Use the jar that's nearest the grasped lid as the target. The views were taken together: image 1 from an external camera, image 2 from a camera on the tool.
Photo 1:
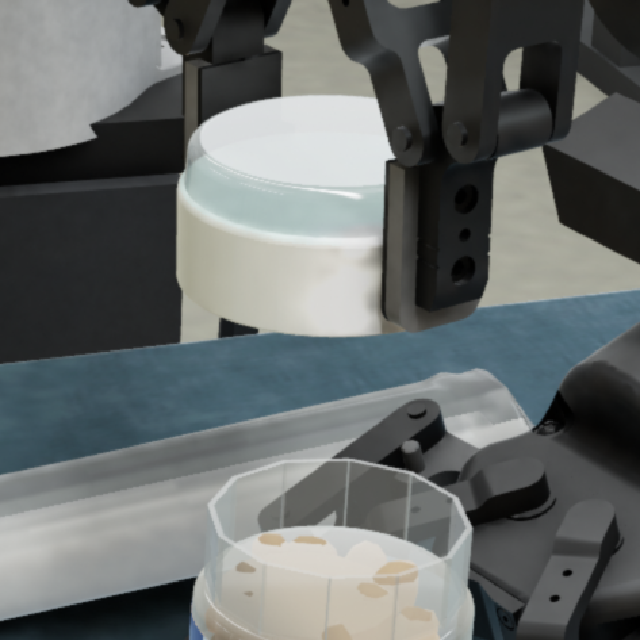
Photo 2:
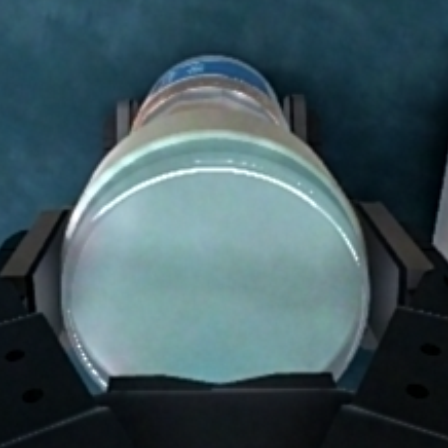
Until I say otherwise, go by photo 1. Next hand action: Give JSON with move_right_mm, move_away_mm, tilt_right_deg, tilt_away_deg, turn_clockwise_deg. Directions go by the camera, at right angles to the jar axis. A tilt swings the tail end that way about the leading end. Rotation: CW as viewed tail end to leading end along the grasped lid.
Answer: {"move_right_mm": 5.3, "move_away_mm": 3.4, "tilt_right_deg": 2, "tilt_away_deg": -1, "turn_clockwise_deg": 0}
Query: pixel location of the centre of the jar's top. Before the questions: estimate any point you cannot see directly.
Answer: (339, 515)
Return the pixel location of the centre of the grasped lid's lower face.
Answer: (329, 277)
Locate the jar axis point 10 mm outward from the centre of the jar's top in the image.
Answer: (341, 476)
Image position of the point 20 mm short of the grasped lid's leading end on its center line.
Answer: (331, 192)
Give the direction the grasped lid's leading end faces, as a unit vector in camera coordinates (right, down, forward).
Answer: [-0.02, 0.90, 0.44]
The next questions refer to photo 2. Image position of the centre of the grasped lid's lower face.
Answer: (211, 238)
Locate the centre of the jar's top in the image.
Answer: (209, 180)
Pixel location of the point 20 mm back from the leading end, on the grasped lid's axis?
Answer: (213, 276)
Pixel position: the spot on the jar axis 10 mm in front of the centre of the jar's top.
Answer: (209, 190)
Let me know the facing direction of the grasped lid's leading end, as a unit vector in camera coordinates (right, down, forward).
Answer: [0.02, -0.21, 0.98]
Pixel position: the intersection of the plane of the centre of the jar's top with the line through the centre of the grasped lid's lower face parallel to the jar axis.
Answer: (211, 163)
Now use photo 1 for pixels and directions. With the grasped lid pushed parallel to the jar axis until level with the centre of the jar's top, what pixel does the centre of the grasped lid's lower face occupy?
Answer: (315, 520)
